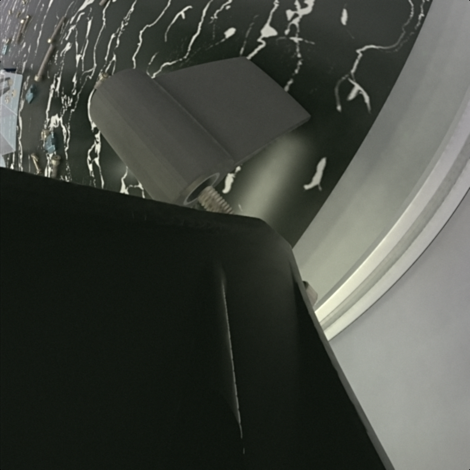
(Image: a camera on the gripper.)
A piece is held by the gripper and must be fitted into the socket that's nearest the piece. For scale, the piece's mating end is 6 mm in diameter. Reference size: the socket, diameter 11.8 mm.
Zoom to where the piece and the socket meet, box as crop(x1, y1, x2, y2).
crop(140, 140, 240, 240)
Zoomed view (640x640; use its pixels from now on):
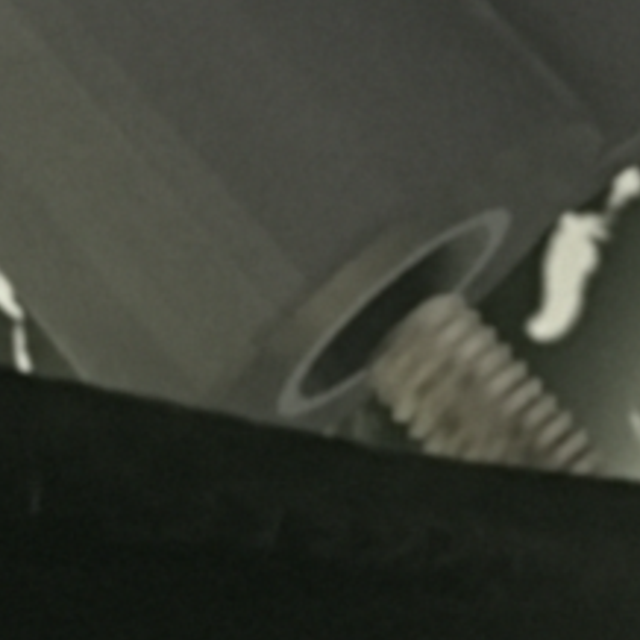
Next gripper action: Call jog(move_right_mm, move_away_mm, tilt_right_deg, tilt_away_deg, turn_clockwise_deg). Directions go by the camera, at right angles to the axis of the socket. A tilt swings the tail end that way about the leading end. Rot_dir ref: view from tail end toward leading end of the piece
jog(0.2, 1.5, -1, -1, 0)
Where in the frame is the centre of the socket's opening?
(395, 314)
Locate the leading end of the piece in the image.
(405, 331)
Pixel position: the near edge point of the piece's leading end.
(396, 322)
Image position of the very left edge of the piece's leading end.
(355, 376)
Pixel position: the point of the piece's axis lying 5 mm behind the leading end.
(479, 413)
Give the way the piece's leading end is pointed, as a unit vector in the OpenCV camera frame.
[-0.67, -0.74, -0.05]
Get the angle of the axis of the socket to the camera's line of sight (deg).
78 deg
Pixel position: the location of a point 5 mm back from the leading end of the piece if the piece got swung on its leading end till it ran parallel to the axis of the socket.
(478, 414)
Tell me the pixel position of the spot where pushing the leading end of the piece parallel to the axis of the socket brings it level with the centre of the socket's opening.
(387, 311)
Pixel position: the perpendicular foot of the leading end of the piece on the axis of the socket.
(412, 334)
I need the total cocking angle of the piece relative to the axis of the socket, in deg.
1 deg
